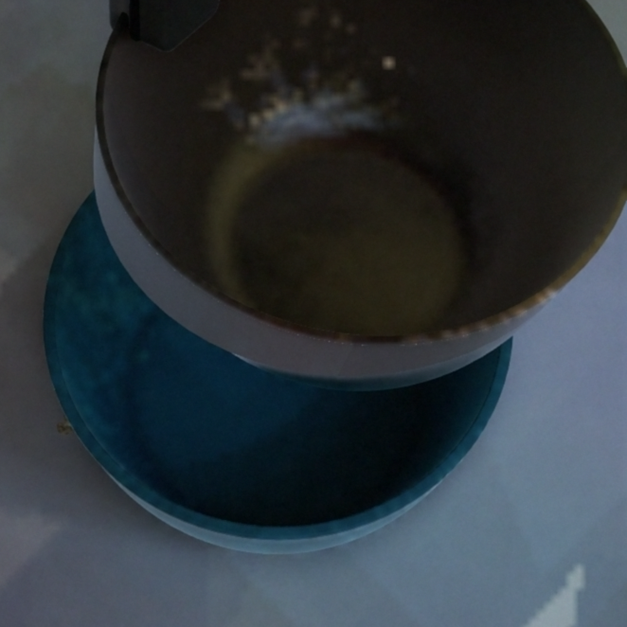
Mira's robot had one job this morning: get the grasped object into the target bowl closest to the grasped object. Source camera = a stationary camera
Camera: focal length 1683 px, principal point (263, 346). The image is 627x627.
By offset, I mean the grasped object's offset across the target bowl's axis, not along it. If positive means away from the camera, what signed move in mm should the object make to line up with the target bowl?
-10.5 mm

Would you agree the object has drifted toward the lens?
No

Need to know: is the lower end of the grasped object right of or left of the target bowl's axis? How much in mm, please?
Right, 15.2 mm

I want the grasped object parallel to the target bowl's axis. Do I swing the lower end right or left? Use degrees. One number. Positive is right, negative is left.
2

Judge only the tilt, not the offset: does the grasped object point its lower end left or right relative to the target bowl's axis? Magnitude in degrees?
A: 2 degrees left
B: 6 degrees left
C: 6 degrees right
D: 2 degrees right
A

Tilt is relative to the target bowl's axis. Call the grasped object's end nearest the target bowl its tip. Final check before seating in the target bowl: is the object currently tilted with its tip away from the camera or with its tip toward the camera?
It is tilted with its tip 6° toward the camera.

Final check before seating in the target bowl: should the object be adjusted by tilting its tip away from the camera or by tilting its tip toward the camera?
It should be adjusted by tilting its tip 6° away from the camera.

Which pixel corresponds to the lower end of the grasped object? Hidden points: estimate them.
(343, 251)

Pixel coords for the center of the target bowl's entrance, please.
(278, 311)

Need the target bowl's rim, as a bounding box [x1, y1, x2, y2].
[57, 117, 500, 523]

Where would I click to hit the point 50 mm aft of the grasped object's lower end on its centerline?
(363, 131)

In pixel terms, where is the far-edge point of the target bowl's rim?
(291, 117)

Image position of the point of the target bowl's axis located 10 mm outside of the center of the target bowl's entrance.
(278, 294)

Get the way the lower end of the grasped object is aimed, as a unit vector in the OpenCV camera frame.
[-0.05, 0.47, 0.88]

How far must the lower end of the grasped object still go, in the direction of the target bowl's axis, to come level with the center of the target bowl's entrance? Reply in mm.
15.0 mm

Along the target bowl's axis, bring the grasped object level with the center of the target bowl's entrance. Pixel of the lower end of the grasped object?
(341, 277)

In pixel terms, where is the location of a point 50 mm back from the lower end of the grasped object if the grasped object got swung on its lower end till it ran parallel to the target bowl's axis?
(353, 149)
